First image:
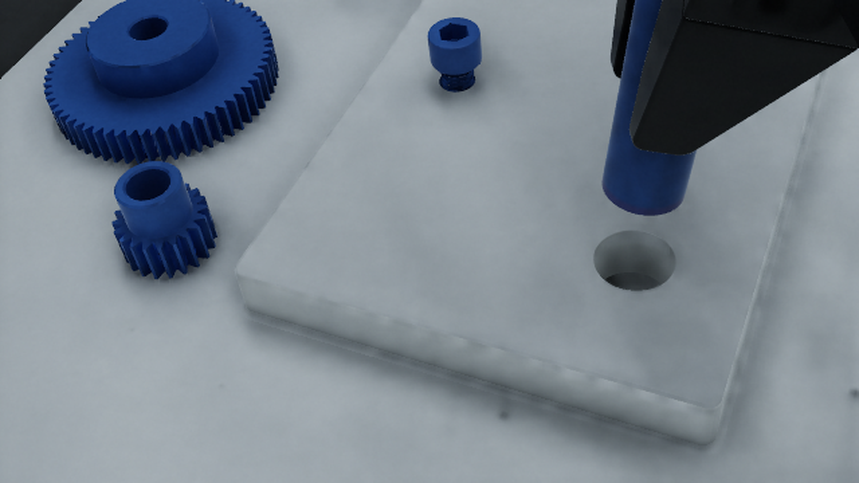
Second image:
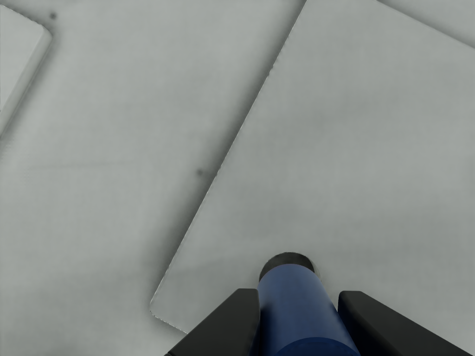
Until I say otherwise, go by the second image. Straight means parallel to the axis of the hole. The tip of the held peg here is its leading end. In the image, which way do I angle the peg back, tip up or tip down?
Tip down

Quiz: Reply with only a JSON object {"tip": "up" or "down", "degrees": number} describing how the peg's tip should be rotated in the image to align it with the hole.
{"tip": "down", "degrees": 6.3}

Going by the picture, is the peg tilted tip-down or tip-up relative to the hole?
tip-up

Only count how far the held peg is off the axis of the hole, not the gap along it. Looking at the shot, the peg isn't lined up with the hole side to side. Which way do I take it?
Right

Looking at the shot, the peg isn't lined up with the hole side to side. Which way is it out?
Left

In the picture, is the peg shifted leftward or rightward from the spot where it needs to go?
It's shifted leftward.
